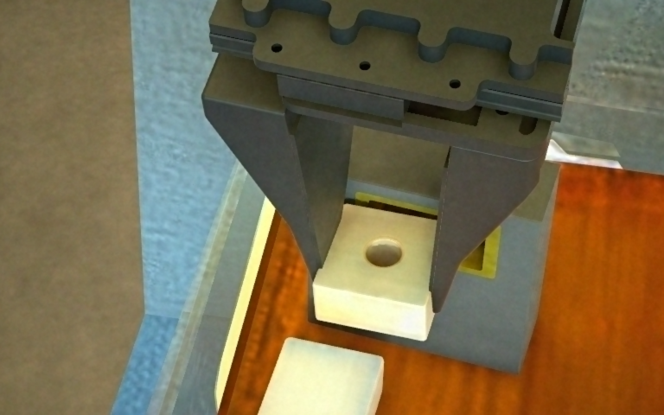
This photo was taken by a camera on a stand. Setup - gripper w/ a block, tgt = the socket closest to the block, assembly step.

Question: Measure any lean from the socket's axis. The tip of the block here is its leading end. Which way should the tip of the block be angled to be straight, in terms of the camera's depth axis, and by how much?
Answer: Away from the camera, 4°
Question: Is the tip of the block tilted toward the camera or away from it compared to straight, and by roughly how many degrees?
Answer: Toward the camera, 4°
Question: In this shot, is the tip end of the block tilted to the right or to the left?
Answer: It's tilted to the left.
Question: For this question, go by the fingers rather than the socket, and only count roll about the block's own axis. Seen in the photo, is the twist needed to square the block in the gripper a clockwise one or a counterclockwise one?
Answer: It's a clockwise twist.
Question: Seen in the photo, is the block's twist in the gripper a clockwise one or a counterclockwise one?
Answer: It's a counterclockwise twist.
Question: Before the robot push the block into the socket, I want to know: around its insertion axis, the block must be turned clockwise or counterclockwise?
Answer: Clockwise
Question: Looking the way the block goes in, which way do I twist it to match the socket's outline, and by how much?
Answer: Clockwise, 3°
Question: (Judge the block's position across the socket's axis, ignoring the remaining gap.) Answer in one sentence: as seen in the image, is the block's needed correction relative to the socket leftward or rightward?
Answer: Its needed correction is rightward.
